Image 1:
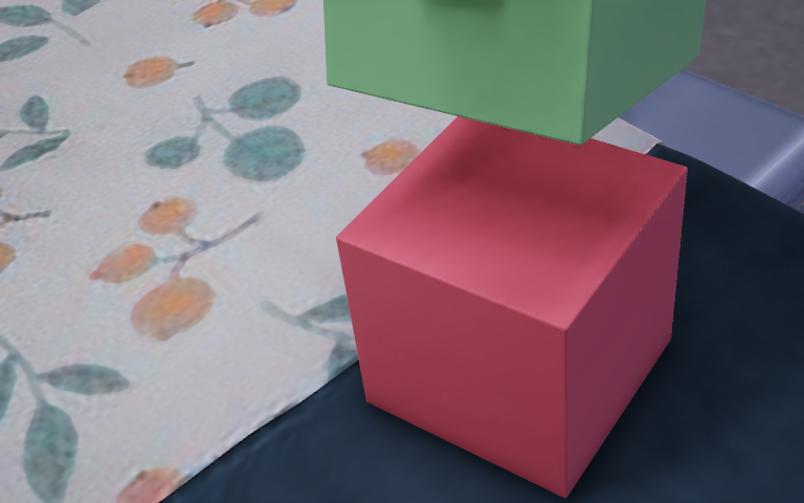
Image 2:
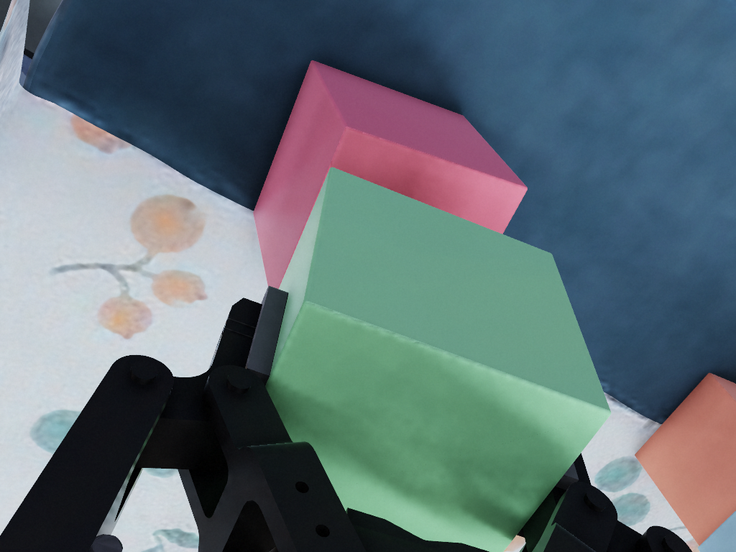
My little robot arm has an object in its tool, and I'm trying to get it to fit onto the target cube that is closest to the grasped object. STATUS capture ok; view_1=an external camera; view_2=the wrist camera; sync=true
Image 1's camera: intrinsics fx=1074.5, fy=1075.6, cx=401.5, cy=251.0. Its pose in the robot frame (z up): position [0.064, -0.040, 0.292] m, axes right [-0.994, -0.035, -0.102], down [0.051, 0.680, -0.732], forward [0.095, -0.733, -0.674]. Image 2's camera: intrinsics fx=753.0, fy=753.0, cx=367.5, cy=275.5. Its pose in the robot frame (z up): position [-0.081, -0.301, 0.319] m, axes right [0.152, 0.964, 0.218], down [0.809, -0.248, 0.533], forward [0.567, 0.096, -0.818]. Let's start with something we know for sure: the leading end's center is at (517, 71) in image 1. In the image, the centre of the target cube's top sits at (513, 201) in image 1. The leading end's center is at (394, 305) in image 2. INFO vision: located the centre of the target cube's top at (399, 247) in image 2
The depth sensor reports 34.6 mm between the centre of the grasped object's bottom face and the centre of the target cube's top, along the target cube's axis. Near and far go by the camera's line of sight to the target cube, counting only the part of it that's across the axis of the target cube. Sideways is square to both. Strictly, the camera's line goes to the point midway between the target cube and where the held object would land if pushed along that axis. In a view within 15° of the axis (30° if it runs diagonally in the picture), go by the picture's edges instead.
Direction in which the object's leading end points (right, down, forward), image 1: [0.02, 0.88, 0.48]
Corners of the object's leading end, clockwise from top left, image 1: (324, 85), (470, 16), (700, 57), (581, 146)
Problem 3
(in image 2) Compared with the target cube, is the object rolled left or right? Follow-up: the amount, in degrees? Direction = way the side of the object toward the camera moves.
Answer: 0.7° left
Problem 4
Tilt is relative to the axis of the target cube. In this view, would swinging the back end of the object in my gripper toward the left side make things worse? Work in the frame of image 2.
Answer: Yes
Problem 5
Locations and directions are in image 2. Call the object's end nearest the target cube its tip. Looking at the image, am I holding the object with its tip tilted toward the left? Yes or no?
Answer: No
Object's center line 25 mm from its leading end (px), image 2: (394, 354)
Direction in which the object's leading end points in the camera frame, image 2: [0.03, -0.51, 0.86]
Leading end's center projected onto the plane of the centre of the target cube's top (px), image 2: (369, 248)
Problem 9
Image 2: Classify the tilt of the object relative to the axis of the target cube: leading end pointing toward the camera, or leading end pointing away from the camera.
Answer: Away
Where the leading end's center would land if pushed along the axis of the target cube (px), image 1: (520, 176)
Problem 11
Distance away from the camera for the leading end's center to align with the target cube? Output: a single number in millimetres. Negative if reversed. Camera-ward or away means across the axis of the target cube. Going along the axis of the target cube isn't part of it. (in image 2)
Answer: +5
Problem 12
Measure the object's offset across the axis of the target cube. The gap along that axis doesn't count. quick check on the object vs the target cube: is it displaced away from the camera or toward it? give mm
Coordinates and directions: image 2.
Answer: toward the camera, 5 mm
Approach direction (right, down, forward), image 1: [0.10, 0.73, 0.67]
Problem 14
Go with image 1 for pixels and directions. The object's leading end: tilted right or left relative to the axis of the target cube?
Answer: Left
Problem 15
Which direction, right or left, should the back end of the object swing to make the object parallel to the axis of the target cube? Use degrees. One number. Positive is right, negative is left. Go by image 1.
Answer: -4.0
